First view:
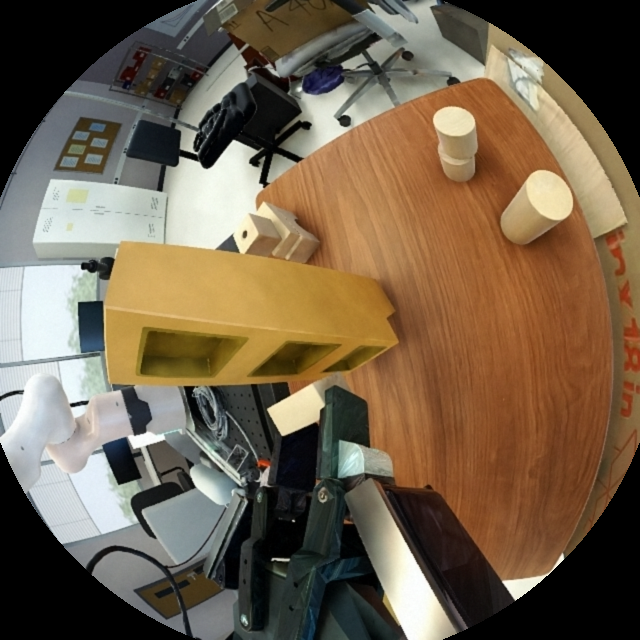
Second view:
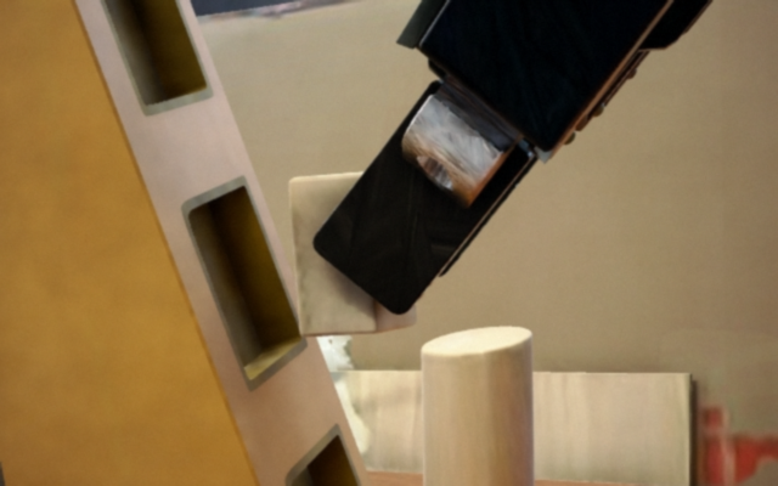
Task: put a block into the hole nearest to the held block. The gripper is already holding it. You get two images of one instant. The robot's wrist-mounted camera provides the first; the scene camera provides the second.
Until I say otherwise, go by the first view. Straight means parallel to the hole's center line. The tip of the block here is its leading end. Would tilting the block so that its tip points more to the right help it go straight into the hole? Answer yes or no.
yes
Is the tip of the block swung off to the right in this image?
No.
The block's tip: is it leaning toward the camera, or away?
toward
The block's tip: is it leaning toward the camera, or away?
toward
